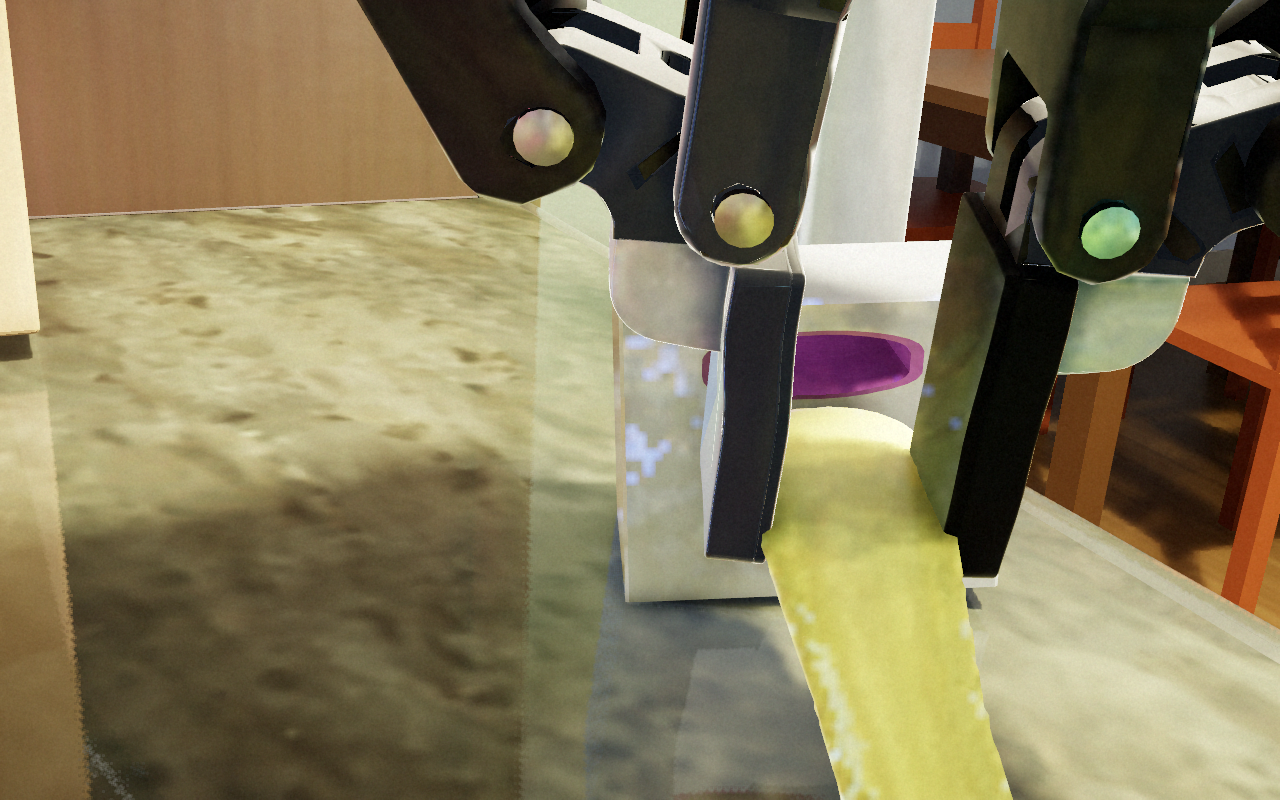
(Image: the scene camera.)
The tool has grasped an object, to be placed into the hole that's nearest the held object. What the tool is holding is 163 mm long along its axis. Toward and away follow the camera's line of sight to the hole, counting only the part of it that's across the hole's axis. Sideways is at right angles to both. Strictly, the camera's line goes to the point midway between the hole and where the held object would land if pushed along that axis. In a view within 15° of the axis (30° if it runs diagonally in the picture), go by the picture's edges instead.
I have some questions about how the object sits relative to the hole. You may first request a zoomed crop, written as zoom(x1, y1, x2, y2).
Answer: zoom(600, 100, 1230, 730)
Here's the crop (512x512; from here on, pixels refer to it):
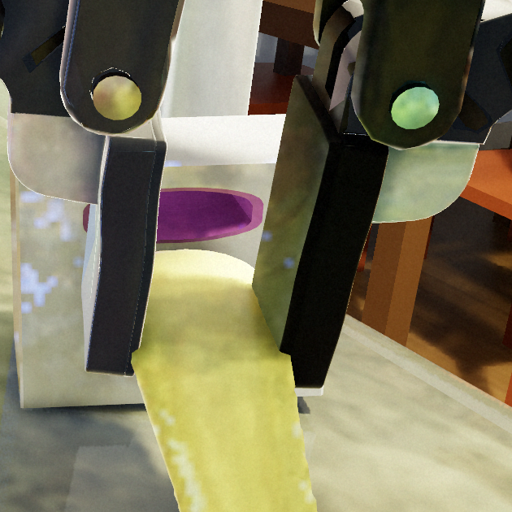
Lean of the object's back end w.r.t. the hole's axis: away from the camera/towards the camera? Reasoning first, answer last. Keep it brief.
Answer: Leading end at (179, 255)
50 mm back along its center line: (234, 398)
If it were straight, that would be at (254, 406)
The difference has a component of 15.5 px towards the camera
At about 7.04 px/mm, that's 15.5 / 7.04 = 2.2 mm
Its back end leans asin(2.2 / 50) = 3° that way, so its leading end points away from the camera
Answer: towards
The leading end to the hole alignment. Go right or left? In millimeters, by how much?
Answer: 2.1 mm right
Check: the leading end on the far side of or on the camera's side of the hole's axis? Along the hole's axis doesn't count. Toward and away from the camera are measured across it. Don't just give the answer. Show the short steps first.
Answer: Leading end at (179, 255), hole at (173, 215)
Gap along the axis ≈ 10.0 mm
Pushed straight in, it lands at (169, 233)
Its miss has a component of 14.1 px away from the camera
Scale that way ≈ 5.31 px/mm
Offset = 14.1 / 5.31 = 2.7 mm
Answer: far side
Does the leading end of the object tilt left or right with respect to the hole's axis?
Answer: right
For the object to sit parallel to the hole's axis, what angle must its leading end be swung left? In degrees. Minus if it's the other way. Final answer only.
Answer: 2
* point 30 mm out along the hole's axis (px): (209, 284)
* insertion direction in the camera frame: [-0.06, -0.36, 0.93]
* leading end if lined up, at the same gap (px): (184, 236)
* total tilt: 3°
